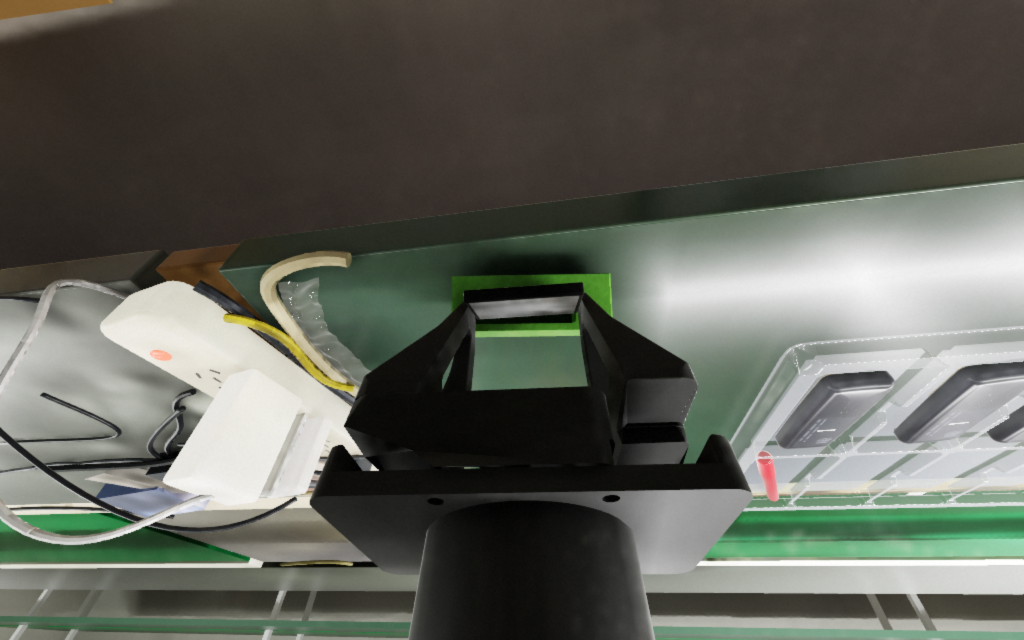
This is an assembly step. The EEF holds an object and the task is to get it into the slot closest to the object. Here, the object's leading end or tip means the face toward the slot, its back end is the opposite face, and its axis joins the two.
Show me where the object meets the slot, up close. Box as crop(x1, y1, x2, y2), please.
crop(410, 160, 640, 390)
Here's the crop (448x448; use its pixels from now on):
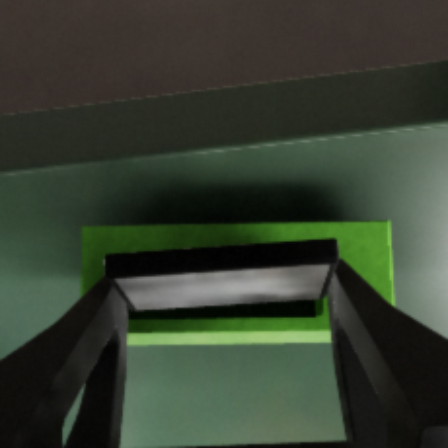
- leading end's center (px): (226, 295)
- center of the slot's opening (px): (220, 302)
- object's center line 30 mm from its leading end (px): (220, 261)
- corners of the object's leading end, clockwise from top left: (129, 291), (324, 278), (326, 299), (130, 311)
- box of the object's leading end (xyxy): [129, 278, 326, 311]
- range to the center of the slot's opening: 19.3 cm
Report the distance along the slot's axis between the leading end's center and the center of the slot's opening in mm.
Hard to tell when looking along the axis: roughly 0 to 10 mm. A side view would help.
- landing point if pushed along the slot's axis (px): (226, 296)
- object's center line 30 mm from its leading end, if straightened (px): (228, 270)
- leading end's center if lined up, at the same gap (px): (220, 300)
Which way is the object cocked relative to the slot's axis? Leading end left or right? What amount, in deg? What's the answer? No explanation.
right, 3°
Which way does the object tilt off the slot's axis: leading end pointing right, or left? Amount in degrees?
right, 3°
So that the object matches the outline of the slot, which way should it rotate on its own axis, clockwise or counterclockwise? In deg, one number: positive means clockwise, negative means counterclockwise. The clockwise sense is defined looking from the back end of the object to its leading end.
2
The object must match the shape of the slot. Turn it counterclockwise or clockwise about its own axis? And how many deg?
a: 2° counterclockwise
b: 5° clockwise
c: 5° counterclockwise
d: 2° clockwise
d
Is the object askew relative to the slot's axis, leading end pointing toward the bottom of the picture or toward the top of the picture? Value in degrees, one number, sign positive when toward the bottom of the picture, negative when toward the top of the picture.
4
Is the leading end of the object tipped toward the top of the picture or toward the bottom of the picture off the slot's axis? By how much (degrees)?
down, 4°
